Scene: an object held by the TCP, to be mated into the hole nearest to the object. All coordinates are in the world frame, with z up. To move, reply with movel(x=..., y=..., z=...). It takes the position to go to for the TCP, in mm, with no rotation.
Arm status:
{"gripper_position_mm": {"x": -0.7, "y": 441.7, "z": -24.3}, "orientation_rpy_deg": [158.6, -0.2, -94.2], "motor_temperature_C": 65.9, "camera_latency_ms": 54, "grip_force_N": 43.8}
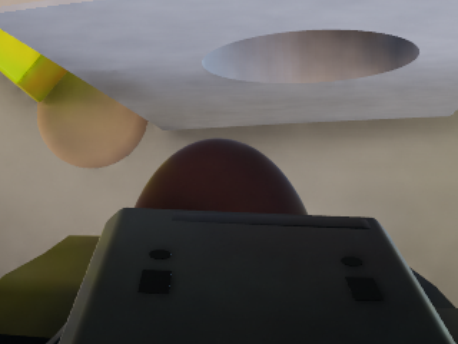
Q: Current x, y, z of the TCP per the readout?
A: {"x": -0.7, "y": 441.7, "z": -24.3}
